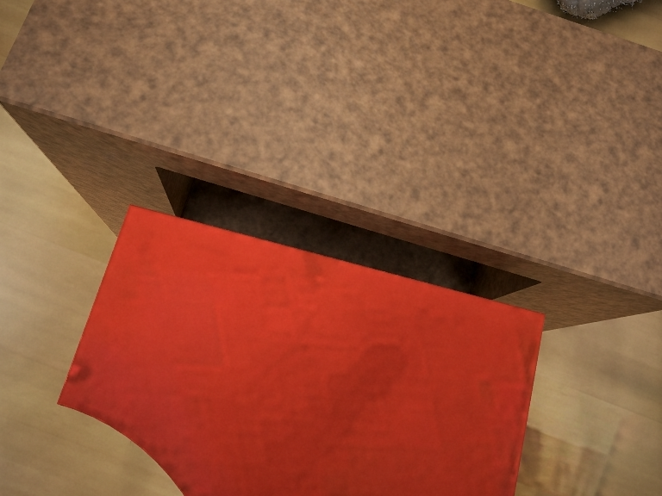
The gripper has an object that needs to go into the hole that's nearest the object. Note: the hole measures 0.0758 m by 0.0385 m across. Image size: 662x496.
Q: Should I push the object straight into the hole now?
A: No. Roll the object 6° clockwise, as seen from its back end. Shift the object 0.84 cm to the far side. Then guide it straight in.
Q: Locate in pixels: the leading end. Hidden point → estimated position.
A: (331, 277)
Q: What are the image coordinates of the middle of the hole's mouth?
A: (338, 249)
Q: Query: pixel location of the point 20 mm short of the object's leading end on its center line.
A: (305, 375)
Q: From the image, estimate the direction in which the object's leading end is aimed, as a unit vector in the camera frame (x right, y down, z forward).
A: [0.25, -0.94, 0.24]
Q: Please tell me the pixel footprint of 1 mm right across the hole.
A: 4.6
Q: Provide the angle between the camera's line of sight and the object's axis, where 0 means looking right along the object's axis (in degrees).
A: 79
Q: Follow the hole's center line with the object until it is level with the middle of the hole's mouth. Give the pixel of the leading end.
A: (342, 239)
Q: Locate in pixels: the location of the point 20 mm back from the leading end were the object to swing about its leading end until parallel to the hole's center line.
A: (305, 375)
